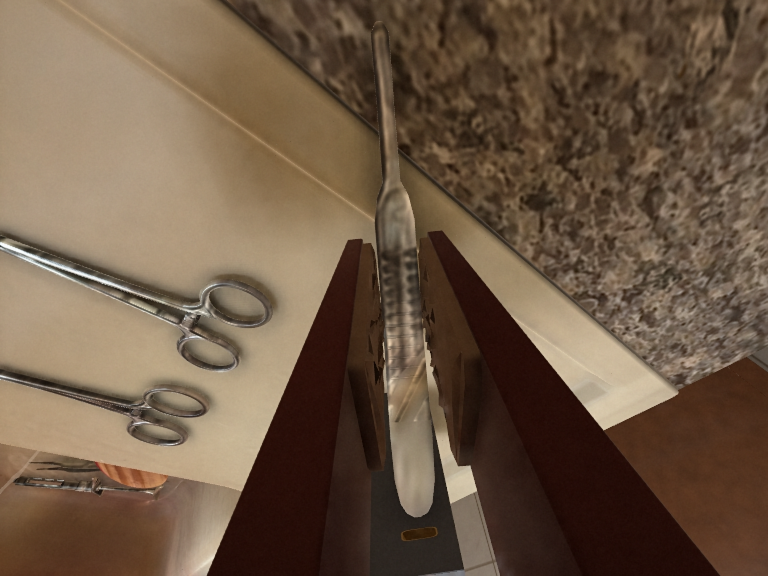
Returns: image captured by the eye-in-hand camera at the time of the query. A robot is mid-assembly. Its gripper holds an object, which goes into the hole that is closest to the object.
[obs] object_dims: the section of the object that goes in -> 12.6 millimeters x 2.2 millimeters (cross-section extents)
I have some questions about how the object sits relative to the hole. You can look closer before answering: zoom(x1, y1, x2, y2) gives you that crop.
zoom(360, 390, 530, 560)
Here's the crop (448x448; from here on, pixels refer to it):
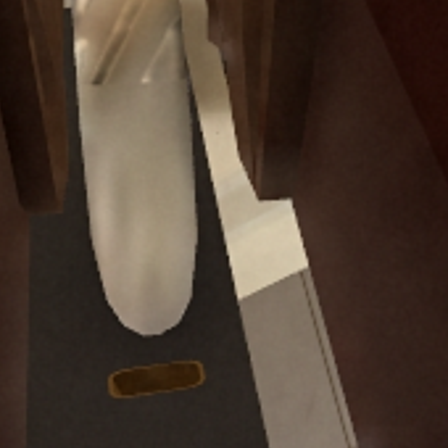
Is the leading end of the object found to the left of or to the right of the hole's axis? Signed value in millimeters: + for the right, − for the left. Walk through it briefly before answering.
Leading end at (151, 330), hole at (156, 378)
Gap along the axis ≈ 29.5 mm
Pushed straight in, it lands at (178, 394)
Its miss has a component of 21.1 px to the right
Scale that way ≈ 6.6 px/mm
Offset = 21.1 / 6.6 = 3.2 mm
Answer: 3.2
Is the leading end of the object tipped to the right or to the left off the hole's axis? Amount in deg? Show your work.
Leading end at (151, 330)
30 mm back along its center line: (137, 146)
If it were straight, that would be at (111, 236)
The difference has a component of 29.5 px to the right
At about 9.1 px/mm, that's 29.5 / 9.1 = 3.2 mm
Its back end leans asin(3.2 / 30) = 6° that way, so its leading end points to the left
Answer: Left, 6 degrees
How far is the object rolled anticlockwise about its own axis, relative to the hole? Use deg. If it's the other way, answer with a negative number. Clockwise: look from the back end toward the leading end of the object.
-3
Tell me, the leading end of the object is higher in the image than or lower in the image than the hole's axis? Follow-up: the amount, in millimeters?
Lower, 2.0 mm
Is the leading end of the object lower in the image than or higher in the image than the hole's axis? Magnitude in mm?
Lower, 2.0 mm
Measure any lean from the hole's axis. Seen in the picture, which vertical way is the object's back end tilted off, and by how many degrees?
Up, 18°
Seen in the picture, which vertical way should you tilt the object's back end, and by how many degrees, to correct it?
Down, 18°
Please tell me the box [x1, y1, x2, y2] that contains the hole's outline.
[112, 362, 200, 395]
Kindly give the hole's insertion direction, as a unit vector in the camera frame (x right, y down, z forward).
[0.21, 0.79, 0.58]
